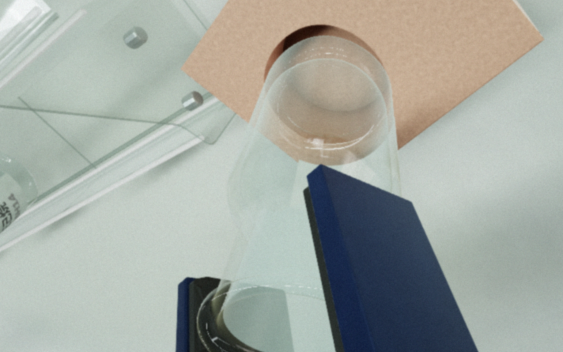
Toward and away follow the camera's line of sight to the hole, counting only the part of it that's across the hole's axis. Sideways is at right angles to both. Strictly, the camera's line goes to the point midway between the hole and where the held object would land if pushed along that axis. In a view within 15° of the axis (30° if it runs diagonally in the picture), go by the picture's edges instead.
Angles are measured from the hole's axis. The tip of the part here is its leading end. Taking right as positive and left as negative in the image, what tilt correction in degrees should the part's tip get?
6°

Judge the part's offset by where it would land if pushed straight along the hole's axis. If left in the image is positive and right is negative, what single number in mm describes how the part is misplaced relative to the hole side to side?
-1.8 mm
